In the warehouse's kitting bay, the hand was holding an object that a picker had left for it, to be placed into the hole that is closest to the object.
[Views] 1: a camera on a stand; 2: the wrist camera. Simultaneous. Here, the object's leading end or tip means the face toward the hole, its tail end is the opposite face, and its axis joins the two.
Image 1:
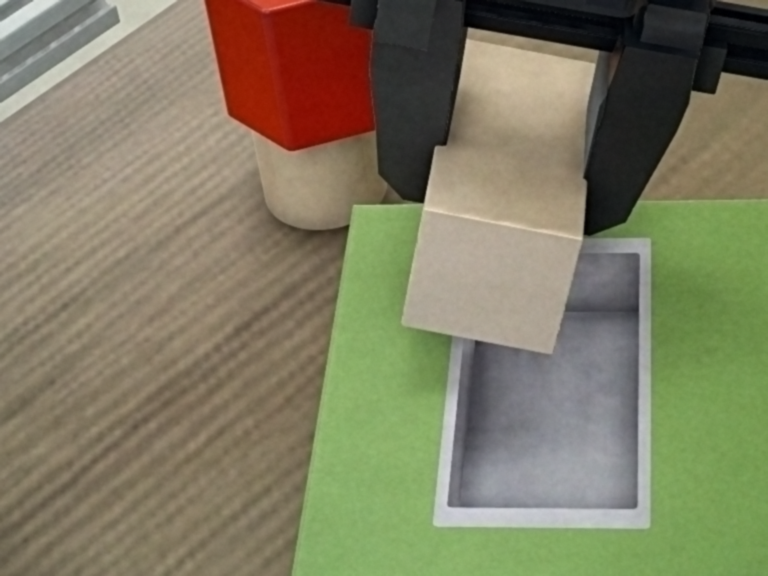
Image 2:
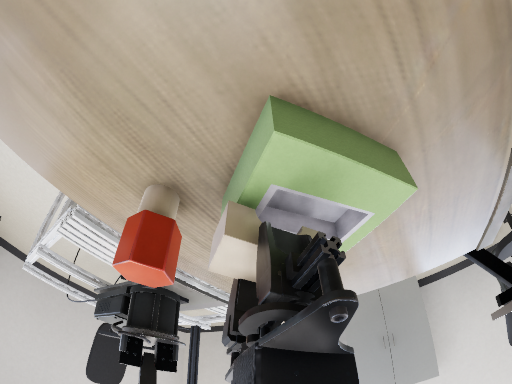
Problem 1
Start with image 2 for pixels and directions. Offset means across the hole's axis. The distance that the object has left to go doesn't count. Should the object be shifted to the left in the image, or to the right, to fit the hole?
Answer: It should be shifted to the right.
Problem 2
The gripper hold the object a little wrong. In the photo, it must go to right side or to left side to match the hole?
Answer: Right side
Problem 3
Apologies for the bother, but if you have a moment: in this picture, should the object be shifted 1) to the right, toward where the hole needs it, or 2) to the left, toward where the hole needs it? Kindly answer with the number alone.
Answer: 1
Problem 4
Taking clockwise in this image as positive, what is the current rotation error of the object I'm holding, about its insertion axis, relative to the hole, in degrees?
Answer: +2°
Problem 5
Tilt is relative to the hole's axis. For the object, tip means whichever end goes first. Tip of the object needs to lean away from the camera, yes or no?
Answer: No
